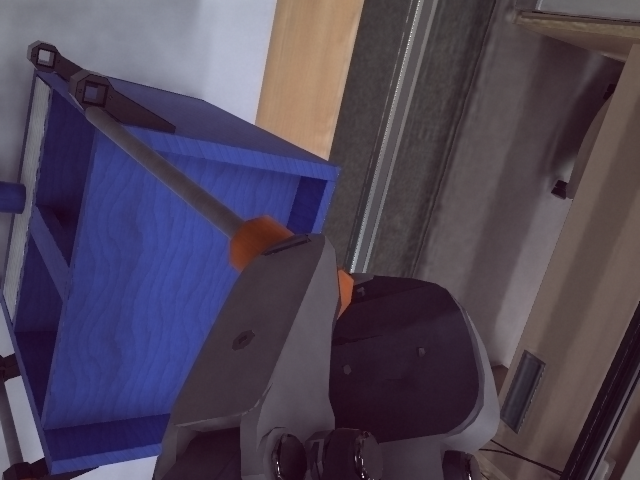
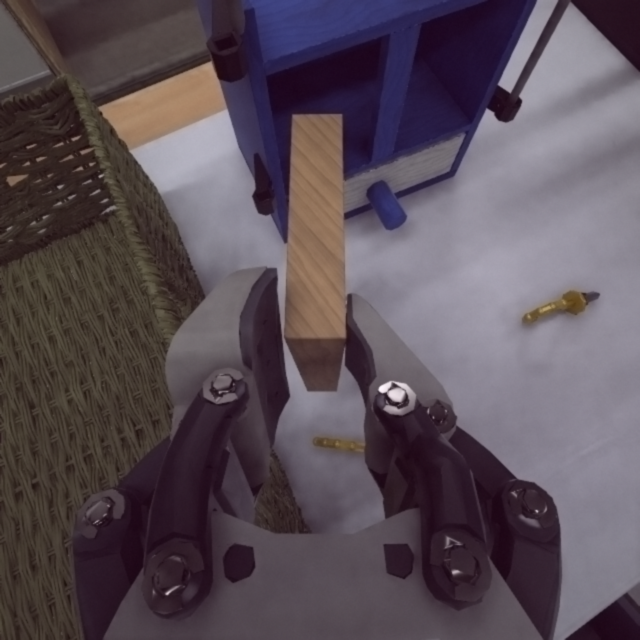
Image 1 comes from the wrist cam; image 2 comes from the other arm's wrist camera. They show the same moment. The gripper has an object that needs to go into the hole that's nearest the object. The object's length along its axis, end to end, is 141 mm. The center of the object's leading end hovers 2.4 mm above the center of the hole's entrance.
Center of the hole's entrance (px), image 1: [95, 94]
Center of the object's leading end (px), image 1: [89, 111]
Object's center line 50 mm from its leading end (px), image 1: [146, 156]
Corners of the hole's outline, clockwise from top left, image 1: [86, 81], [107, 86], [103, 106], [82, 101]
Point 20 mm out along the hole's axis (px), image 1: [110, 105]
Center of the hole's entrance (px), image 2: [224, 41]
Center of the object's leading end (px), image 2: [239, 33]
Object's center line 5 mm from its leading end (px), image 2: [236, 18]
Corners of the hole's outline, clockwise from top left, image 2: [212, 38], [230, 32], [236, 45], [218, 50]
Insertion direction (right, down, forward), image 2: [0.02, 0.32, 0.95]
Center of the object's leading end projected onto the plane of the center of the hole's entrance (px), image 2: [241, 39]
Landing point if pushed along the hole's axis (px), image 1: [88, 109]
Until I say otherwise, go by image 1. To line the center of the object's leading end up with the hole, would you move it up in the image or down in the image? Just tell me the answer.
Up
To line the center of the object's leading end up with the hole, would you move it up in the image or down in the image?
Up
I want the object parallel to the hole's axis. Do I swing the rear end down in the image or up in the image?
Up
